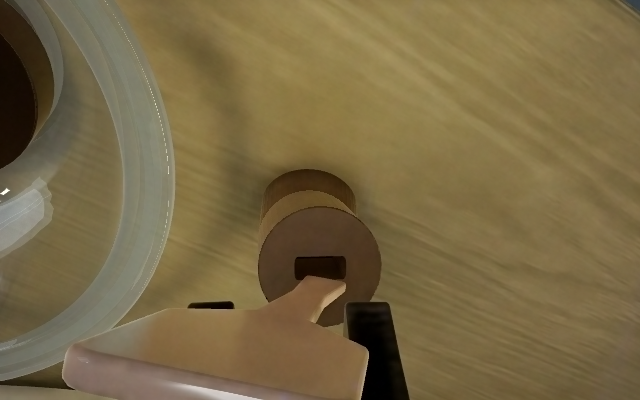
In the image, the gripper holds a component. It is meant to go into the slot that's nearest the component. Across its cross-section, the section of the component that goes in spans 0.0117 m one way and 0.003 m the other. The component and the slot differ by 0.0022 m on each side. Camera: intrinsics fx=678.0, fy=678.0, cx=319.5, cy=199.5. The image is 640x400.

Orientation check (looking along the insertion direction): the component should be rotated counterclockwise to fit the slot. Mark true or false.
True

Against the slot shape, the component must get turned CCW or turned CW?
CCW

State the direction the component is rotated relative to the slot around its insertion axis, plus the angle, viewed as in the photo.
clockwise, 10.5°

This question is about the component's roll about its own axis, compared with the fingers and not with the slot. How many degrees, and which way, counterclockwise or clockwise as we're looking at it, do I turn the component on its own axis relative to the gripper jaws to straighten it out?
10.2 degrees counterclockwise

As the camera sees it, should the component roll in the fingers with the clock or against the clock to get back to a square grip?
against the clock

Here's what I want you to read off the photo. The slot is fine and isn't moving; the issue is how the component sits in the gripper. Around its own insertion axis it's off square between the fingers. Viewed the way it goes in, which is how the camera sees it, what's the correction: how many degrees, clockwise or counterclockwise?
10.2 degrees counterclockwise

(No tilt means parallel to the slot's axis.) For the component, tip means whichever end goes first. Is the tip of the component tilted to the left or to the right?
The tip is tilted to the right.

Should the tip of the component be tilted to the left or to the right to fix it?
The tip should be tilted to the left.

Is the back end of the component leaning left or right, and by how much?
Left, 9.1°

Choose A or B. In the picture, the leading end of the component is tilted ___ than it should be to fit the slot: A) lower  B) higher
A

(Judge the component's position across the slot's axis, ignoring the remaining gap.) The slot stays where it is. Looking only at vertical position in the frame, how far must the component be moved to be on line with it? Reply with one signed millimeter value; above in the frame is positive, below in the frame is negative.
+1 mm
